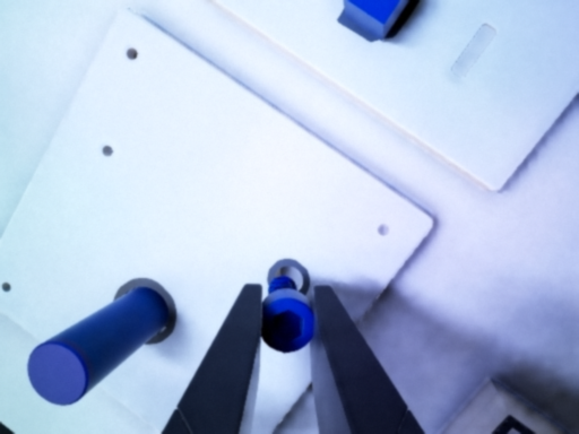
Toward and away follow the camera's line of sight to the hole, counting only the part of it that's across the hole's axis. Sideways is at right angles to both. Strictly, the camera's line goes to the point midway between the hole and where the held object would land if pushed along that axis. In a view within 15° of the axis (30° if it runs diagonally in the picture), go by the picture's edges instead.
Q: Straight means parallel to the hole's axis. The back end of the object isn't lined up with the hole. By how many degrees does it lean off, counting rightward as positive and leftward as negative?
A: +10°
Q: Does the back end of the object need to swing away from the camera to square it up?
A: Yes
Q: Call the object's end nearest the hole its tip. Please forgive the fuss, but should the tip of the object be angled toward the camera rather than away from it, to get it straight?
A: Yes
